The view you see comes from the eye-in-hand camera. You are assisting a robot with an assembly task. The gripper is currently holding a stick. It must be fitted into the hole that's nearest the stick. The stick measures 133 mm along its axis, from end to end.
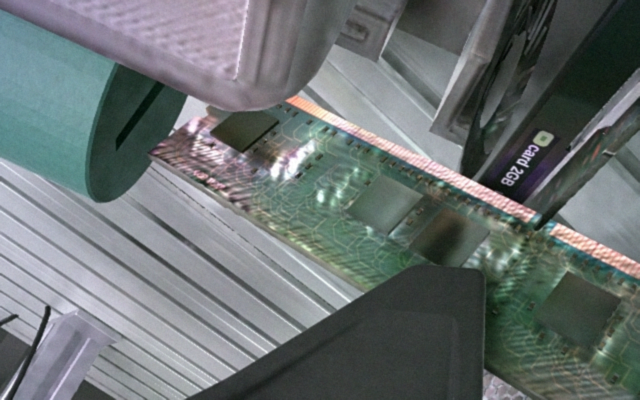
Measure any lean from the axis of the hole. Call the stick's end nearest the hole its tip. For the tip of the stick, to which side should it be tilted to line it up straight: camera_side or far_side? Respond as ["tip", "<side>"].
["tip", "camera_side"]
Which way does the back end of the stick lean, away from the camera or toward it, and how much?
Toward the camera, 26.4 degrees.
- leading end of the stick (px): [201, 113]
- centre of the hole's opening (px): [155, 91]
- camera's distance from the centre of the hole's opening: 16.7 cm
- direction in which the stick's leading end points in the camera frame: [-0.76, -0.44, 0.48]
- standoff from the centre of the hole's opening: 11.1 mm
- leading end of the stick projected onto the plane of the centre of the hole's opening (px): [154, 92]
